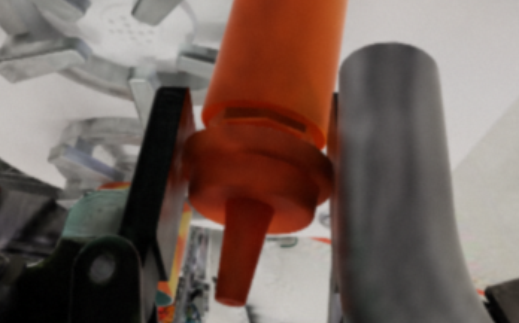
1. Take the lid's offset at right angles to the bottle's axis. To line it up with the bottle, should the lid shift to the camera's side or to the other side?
the other side

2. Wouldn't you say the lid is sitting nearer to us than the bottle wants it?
Yes

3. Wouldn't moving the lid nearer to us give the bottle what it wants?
No
